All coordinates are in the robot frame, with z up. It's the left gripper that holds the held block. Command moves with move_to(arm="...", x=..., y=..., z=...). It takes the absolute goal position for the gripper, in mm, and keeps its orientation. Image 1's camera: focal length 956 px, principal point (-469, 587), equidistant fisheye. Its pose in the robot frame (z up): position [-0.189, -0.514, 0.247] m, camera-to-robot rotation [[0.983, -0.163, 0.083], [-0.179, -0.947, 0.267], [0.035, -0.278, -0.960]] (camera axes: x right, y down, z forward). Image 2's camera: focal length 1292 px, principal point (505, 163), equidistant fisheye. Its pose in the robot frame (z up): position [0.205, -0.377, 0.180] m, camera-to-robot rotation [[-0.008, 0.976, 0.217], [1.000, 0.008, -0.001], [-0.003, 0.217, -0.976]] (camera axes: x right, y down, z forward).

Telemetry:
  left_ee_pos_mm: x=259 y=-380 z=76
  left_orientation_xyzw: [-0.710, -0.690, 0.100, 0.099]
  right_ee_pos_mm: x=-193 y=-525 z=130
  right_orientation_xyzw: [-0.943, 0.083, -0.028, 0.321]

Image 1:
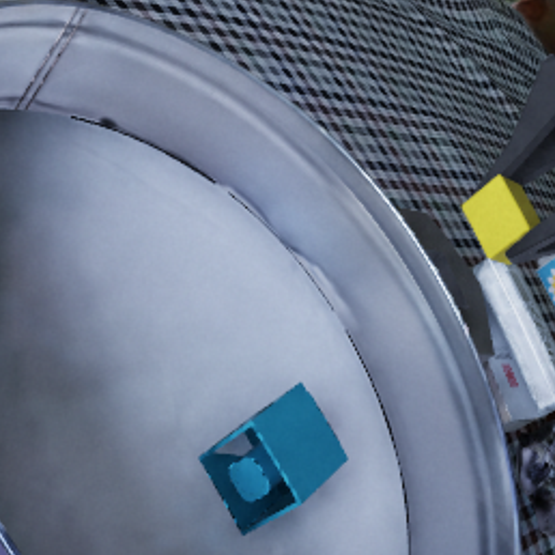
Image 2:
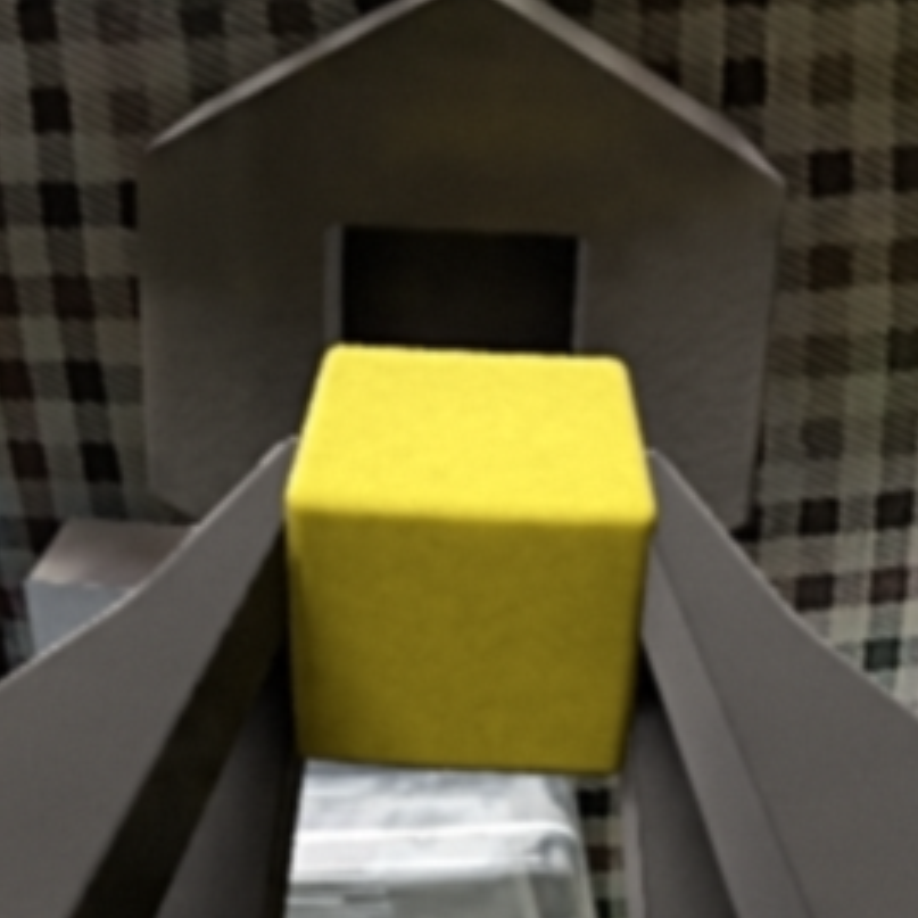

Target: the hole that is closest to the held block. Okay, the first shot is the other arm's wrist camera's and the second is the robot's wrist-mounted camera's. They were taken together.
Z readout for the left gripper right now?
76
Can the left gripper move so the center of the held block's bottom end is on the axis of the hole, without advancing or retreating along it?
move_to(arm="left", x=259, y=-383, z=76)
